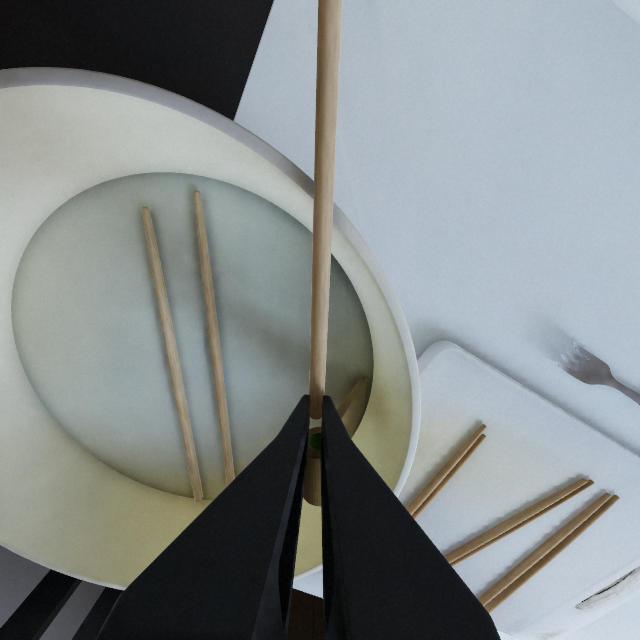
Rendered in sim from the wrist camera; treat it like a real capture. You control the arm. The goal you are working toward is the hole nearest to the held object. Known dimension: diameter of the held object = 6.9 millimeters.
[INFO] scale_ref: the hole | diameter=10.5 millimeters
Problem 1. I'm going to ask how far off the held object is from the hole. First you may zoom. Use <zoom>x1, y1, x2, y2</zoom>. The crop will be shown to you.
<zoom>250, 340, 380, 470</zoom>
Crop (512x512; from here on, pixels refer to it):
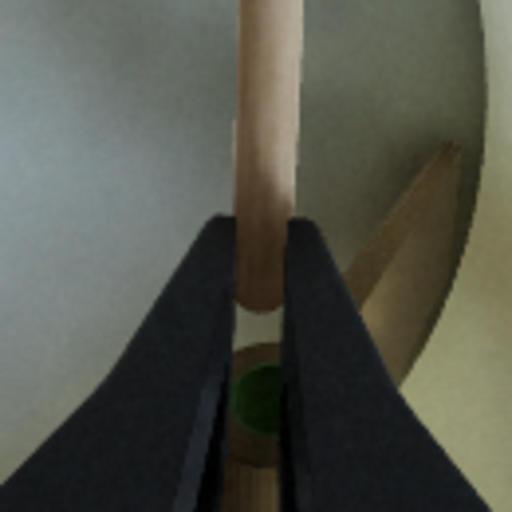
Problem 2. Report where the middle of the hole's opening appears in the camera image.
(276, 398)
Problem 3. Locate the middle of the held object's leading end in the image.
(260, 296)
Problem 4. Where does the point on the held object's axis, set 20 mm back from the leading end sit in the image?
(265, 147)
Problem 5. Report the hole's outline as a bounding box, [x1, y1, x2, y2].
[233, 365, 319, 434]
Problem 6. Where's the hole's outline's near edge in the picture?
(275, 435)
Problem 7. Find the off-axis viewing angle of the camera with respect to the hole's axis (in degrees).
45 deg
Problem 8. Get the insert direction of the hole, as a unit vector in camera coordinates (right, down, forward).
[-0.03, 0.95, 0.30]
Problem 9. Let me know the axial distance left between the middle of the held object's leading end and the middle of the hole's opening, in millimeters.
15.1 mm
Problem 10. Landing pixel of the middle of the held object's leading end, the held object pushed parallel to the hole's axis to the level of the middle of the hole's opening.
(257, 398)
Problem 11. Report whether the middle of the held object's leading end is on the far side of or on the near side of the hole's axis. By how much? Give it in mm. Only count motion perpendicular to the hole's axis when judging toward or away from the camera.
Near side, 0.1 mm
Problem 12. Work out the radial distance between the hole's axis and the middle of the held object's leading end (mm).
2.4 mm
